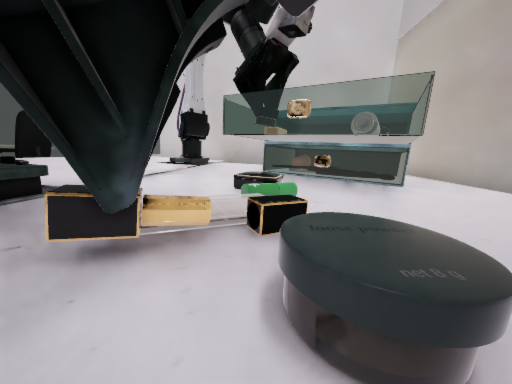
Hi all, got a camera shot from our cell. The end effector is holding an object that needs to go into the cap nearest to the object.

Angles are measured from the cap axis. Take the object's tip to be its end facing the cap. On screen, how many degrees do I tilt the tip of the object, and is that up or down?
5°, up
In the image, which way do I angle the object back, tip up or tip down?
Tip up
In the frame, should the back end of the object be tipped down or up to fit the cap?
down
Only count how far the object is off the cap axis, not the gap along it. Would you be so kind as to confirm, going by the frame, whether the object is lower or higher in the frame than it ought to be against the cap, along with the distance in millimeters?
Higher, 6.1 mm
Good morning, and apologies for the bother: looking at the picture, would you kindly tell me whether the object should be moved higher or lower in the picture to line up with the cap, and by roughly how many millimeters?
Lower, by 6.1 mm
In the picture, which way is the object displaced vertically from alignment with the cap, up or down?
Up
